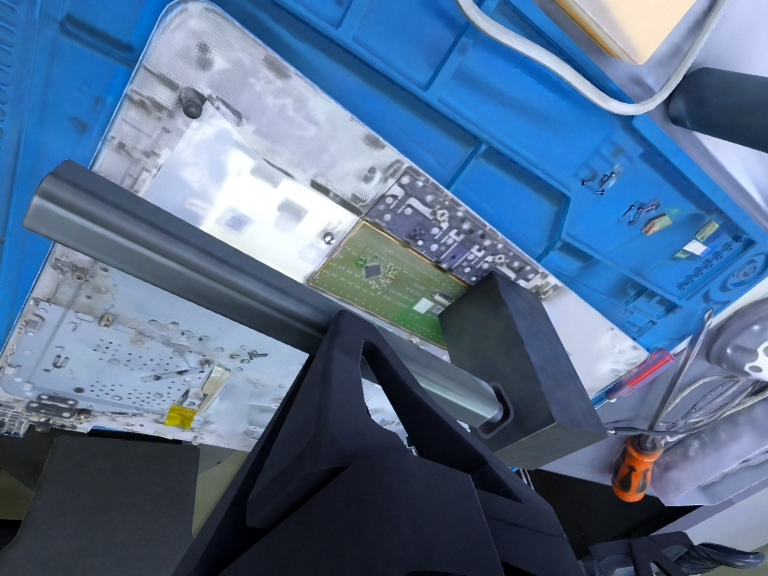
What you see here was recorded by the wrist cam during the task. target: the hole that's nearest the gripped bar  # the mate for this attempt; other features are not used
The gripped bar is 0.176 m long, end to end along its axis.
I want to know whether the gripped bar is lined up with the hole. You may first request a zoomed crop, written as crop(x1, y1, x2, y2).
crop(360, 320, 560, 520)
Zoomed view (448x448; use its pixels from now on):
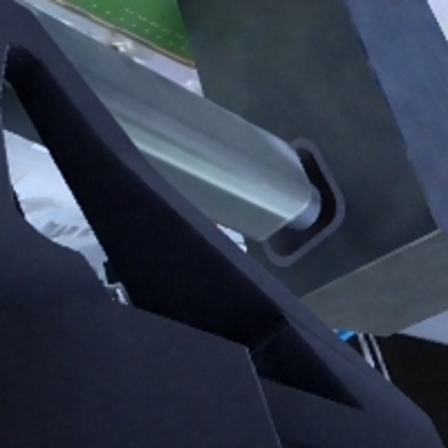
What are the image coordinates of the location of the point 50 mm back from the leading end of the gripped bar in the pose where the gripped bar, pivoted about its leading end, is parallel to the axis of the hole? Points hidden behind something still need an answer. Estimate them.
(115, 156)
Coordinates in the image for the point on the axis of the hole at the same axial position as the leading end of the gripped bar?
(282, 198)
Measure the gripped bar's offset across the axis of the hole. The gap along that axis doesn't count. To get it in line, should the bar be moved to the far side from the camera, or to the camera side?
To the far side from the camera, 5.0 mm.
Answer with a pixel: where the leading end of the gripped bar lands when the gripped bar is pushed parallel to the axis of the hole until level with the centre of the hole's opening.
(310, 208)
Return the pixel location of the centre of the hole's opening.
(291, 201)
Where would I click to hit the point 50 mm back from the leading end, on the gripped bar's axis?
(124, 119)
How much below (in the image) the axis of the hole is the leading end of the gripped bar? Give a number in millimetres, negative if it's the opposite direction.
+0.4
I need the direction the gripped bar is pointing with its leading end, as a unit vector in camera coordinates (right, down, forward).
[0.75, 0.45, 0.49]
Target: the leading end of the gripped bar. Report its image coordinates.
(301, 206)
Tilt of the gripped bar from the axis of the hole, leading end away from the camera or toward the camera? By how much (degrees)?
toward, 0.5°
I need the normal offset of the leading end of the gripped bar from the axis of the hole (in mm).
5.0 mm
